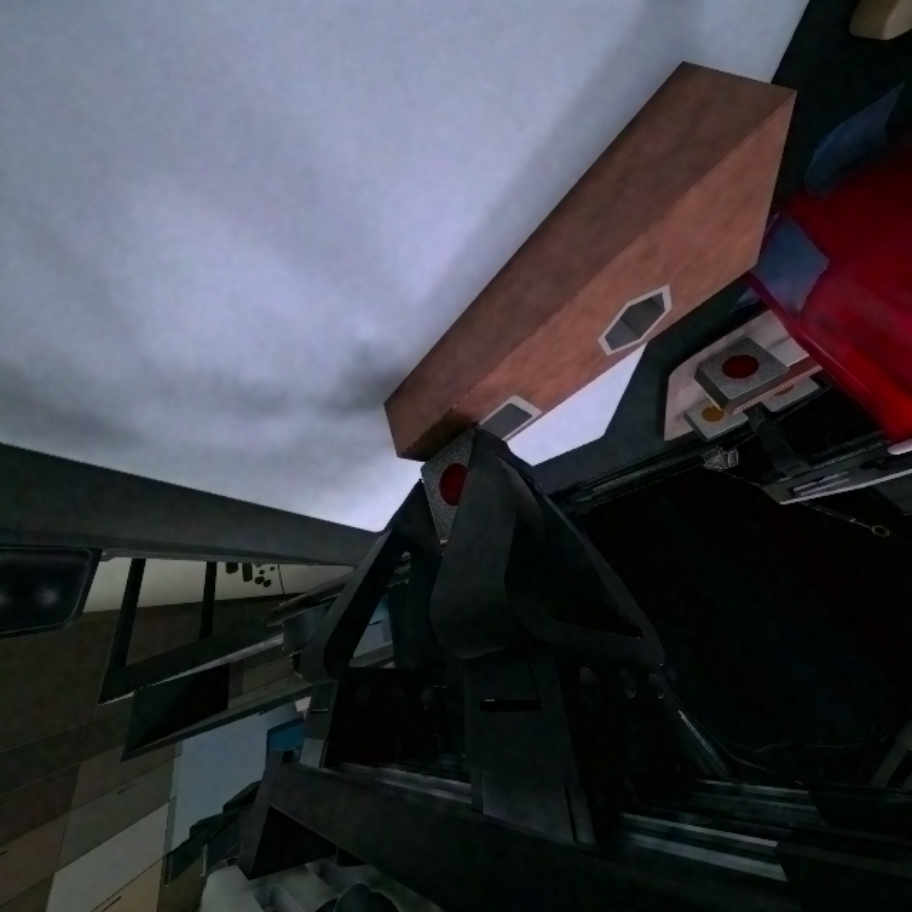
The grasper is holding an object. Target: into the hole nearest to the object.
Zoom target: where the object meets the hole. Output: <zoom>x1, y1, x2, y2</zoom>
<zoom>350, 360, 580, 590</zoom>
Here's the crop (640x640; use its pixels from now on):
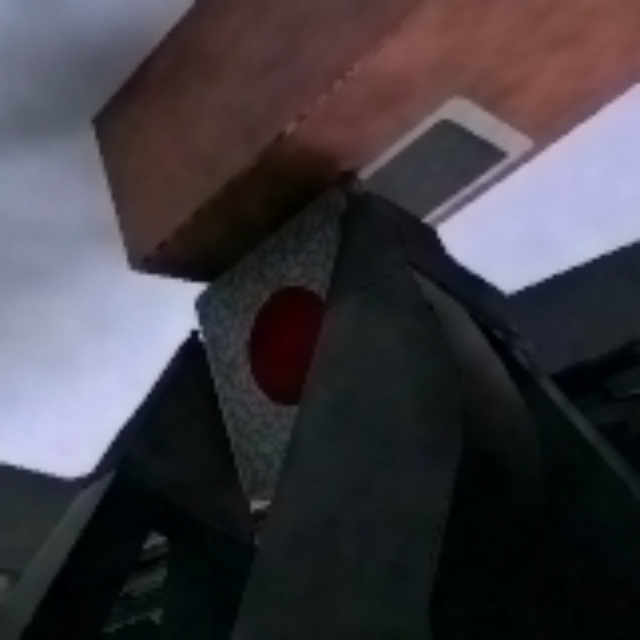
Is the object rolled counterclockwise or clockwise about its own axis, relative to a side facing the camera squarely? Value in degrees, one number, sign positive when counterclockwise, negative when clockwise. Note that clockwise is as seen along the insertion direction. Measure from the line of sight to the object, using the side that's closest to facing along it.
33
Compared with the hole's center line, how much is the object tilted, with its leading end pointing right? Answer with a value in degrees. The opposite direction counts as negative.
0
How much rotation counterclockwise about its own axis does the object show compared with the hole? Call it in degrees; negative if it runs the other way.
0
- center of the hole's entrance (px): (392, 203)
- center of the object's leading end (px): (296, 251)
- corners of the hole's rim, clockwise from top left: (275, 251), (444, 115), (511, 154), (352, 270)
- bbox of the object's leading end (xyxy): [188, 179, 406, 307]
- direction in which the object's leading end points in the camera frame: [-0.33, -0.84, 0.42]
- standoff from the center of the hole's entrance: 2.2 mm
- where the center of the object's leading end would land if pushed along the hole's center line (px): (292, 241)
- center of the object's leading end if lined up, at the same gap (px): (396, 213)
